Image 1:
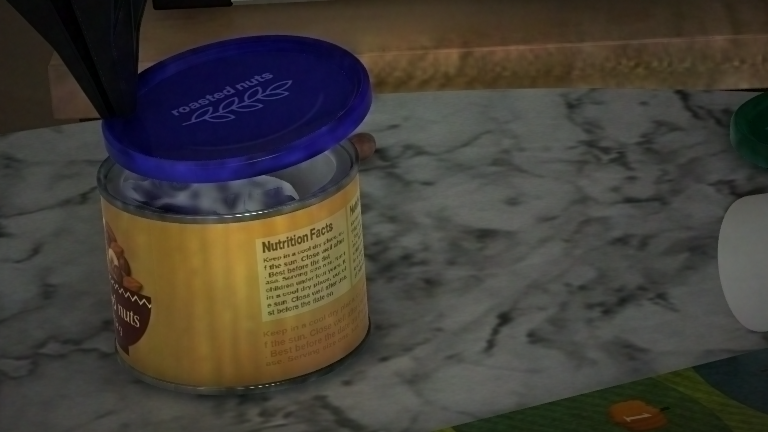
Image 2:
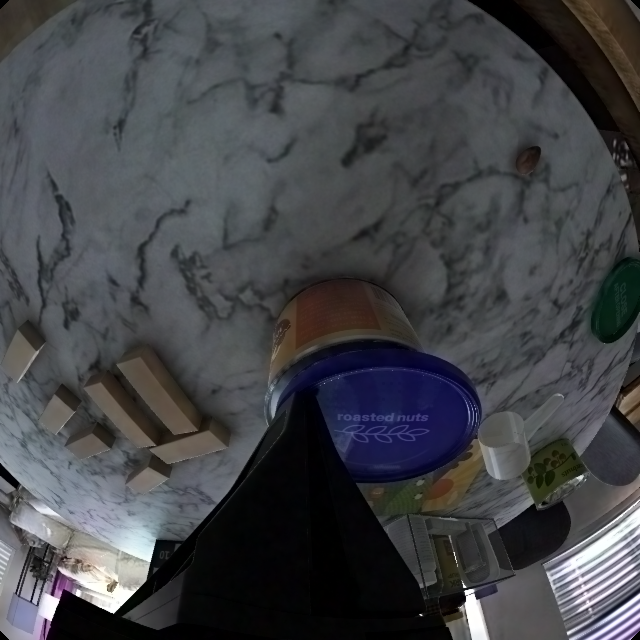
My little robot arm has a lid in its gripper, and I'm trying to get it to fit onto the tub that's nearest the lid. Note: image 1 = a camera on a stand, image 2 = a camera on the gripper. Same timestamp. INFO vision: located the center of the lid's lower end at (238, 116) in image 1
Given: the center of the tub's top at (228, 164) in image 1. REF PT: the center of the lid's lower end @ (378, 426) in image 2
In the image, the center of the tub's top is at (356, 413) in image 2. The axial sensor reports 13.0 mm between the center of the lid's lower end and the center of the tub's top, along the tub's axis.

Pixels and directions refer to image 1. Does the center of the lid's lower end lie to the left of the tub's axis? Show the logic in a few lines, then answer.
Leading end at (238, 116), tub at (228, 164)
Gap along the axis ≈ 13.0 mm
Pushed straight on, it lands at (241, 153)
Its miss has a component of 14.4 px to the right
Scale that way ≈ 3.1 px/mm
Offset = 14.4 / 3.1 = 4.6 mm
Answer: no

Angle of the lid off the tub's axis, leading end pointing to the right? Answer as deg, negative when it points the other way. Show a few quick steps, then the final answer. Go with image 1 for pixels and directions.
Leading end at (238, 116)
10 mm back along its center line: (232, 89)
If it were straight, that would be at (235, 87)
The difference has a component of 3.1 px to the left
At about 3.12 px/mm, that's 3.1 / 3.12 = 1.0 mm
Its rear end leans asin(1.0 / 10) = 6° that way, so its leading end points to the right
Answer: 6

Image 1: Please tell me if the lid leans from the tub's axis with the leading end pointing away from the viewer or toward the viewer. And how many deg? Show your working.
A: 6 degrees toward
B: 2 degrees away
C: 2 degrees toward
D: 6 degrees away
Leading end at (238, 116)
10 mm back along its center line: (232, 89)
If it were straight, that would be at (235, 87)
The difference has a component of 1.2 px toward the viewer
At about 1.07 px/mm, that's 1.2 / 1.07 = 1.1 mm
Its rear end leans asin(1.1 / 10) = 6° that way, so its leading end points away from the viewer
Answer: D

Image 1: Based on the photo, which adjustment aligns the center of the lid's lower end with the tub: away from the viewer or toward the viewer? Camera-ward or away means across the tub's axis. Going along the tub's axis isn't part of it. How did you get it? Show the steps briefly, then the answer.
Image 1: leading end at (238, 116), tub at (228, 164)
Image 2: leading end at (378, 426), tub at (356, 413)
Let g be the gap along the axis, d the offset away from image 1's camera, and s the offset to the right in image 1
s ≈ 4.6 mm
In image 1 it looks 15.1 mm out along the axis: 0.93 g + 0.37 d = 15.1
In image 2 it looks 7.2 mm out along the axis: 0.76 g - 0.54 d + 0.38 s = 7.2
Solving: g = 13.0 mm, d = 8.2 mm
Answer: toward
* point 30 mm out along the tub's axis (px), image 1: (220, 76)
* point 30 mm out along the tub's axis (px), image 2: (366, 467)
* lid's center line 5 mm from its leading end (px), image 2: (379, 435)
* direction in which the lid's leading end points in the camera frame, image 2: [0.08, -0.56, 0.82]
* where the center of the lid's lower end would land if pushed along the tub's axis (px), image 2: (373, 404)

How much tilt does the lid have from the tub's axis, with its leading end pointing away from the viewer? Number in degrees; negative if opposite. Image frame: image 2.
-2

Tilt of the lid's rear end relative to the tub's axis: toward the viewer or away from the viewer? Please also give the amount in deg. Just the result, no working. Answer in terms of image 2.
2 degrees away
